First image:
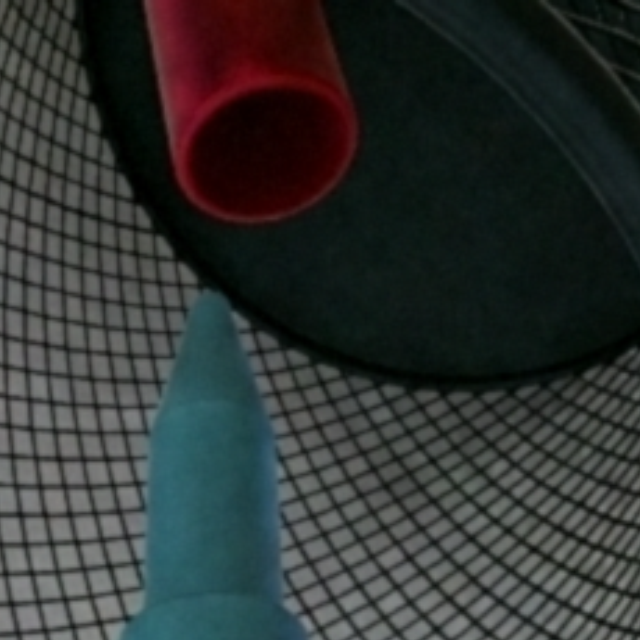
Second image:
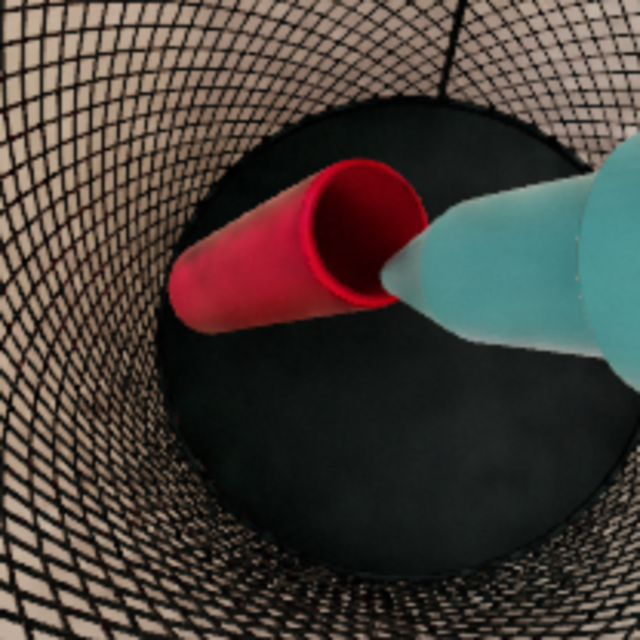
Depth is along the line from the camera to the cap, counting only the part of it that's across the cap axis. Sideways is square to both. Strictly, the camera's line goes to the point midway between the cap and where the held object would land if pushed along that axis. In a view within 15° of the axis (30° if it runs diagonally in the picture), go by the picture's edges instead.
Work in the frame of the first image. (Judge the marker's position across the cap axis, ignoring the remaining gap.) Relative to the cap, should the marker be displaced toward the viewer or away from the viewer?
Toward the viewer
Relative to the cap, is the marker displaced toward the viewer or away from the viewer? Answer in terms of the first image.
Away from the viewer
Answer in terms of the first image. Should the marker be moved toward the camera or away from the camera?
toward the camera
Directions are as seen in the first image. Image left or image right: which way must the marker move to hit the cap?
Image right
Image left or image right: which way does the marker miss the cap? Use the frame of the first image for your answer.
Image left
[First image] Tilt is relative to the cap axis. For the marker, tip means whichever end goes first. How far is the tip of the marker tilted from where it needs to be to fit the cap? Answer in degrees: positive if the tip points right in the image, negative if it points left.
+10°
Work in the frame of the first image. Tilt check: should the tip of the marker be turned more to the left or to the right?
left
